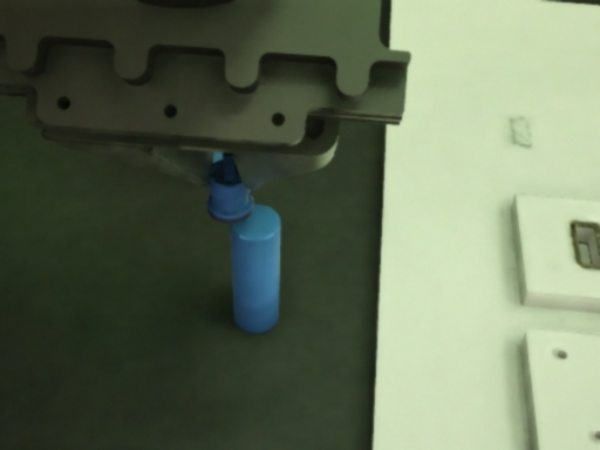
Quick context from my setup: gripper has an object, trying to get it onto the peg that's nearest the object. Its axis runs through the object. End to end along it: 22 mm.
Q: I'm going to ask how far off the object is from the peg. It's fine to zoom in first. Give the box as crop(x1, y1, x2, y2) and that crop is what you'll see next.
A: crop(150, 70, 330, 250)
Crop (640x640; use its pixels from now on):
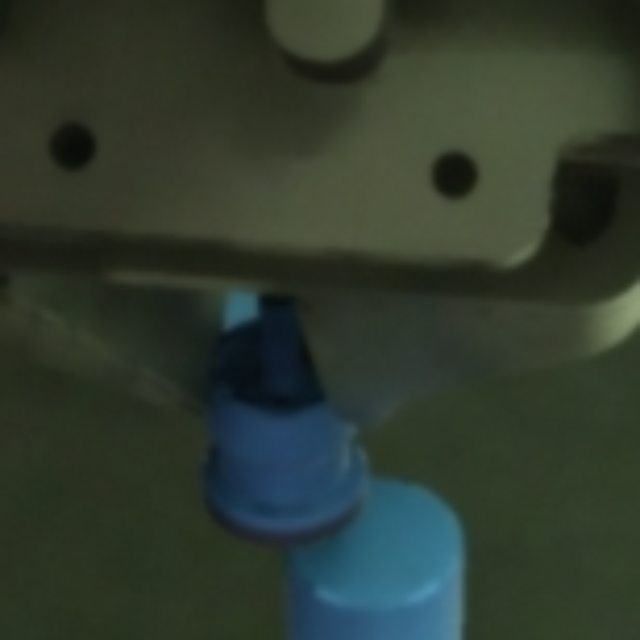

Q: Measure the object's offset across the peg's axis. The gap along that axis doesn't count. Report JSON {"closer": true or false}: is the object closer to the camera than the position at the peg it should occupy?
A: {"closer": false}

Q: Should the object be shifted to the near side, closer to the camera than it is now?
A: Yes

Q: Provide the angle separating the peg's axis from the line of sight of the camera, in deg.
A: 44°

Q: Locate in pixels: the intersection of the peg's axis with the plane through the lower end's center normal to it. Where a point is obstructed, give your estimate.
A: (373, 501)

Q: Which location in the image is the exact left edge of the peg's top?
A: (282, 541)

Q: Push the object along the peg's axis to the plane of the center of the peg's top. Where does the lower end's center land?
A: (287, 531)

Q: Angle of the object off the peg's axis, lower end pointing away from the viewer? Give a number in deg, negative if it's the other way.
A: -3

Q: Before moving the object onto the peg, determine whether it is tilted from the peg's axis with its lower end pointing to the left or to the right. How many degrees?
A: 0°

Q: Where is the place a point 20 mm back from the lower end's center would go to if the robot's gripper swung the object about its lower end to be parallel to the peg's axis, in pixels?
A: (278, 322)

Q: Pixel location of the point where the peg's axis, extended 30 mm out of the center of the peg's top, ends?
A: (370, 280)

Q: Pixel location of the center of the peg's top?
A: (373, 538)

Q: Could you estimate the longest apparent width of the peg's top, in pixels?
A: 180 px

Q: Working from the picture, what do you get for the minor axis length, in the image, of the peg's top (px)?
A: 129 px

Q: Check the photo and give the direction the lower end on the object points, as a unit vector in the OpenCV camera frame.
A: [-0.04, 0.72, 0.69]

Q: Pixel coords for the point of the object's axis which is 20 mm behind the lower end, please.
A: (280, 314)

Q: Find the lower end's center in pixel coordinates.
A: (285, 494)

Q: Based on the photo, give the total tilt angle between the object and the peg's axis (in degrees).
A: 3°
